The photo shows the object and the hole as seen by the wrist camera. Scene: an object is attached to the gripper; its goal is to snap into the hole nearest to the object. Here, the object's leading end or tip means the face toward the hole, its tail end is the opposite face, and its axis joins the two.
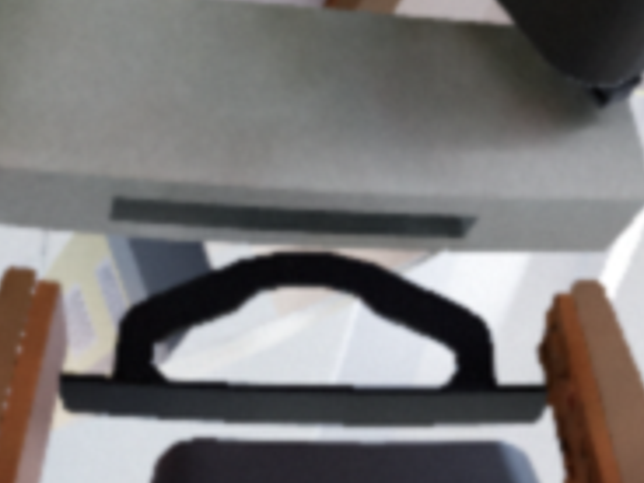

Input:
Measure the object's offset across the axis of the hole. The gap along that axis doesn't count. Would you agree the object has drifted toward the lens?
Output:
Yes
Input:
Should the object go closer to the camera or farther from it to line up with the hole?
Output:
Farther
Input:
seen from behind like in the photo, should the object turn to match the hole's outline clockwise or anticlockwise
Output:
clockwise
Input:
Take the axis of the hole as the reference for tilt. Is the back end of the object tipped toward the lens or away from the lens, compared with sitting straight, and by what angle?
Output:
Toward the lens, 8°
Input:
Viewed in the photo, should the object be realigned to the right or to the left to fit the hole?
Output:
Left
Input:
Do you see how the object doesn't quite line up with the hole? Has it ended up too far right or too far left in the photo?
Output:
It's ended up too far right.
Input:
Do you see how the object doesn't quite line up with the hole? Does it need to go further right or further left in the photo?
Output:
It needs to go further left.
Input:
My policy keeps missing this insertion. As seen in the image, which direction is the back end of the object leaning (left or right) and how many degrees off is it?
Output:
Left, 4 degrees
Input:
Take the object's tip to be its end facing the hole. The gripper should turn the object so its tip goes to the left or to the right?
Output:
So the tip goes to the left.
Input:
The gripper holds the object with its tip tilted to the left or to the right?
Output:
The tip is tilted to the right.
